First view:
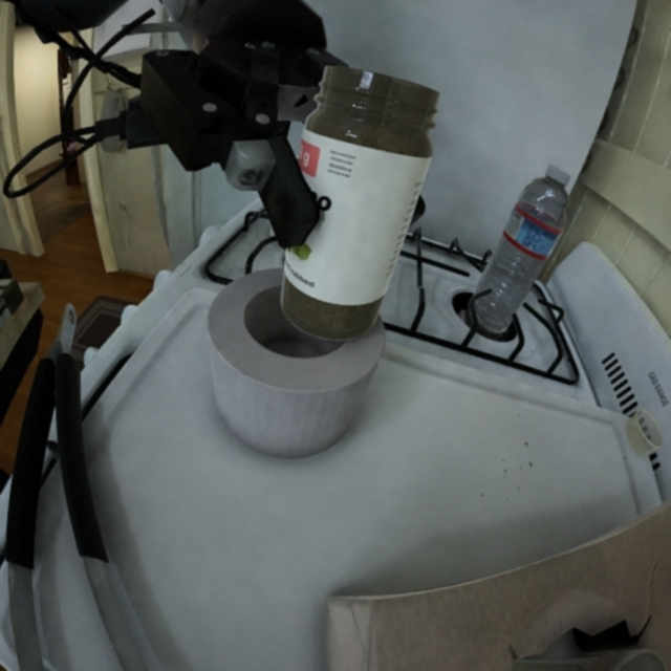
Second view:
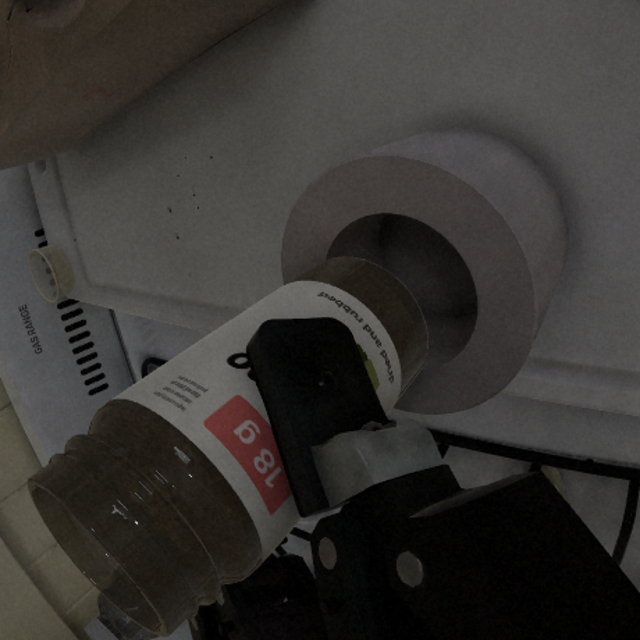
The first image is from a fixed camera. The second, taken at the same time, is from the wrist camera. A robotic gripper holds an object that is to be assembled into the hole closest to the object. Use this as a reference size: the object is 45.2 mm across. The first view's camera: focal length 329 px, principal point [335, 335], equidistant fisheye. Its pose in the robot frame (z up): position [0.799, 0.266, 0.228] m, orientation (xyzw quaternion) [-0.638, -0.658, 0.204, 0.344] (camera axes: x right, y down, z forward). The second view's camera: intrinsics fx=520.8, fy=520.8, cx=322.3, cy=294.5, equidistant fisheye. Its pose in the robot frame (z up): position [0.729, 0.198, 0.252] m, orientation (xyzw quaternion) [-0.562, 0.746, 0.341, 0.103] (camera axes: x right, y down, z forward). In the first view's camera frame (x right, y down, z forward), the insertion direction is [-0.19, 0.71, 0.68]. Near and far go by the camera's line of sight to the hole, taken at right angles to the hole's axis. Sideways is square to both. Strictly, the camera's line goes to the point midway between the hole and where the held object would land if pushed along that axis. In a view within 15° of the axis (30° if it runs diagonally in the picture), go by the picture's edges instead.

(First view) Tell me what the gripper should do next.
Move the object 12.8 mm left and 8.4 mm to the near side. Then push it straight in.
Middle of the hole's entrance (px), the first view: [298, 317]
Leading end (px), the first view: [328, 308]
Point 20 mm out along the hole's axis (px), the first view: [304, 280]
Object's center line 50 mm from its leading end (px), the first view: [351, 208]
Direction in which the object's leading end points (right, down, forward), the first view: [-0.19, 0.71, 0.68]
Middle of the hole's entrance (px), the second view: [395, 296]
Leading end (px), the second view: [361, 324]
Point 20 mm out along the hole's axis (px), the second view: [362, 327]
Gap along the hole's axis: 1.5 mm
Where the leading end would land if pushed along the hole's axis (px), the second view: [364, 322]
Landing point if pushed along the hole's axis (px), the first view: [328, 310]
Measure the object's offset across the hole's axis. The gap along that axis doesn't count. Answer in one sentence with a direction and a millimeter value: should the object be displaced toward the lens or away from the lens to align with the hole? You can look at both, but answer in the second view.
It should be displaced 15.3 mm toward the lens.
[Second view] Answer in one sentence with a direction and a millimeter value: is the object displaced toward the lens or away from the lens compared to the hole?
It is displaced 15.3 mm away from the lens.
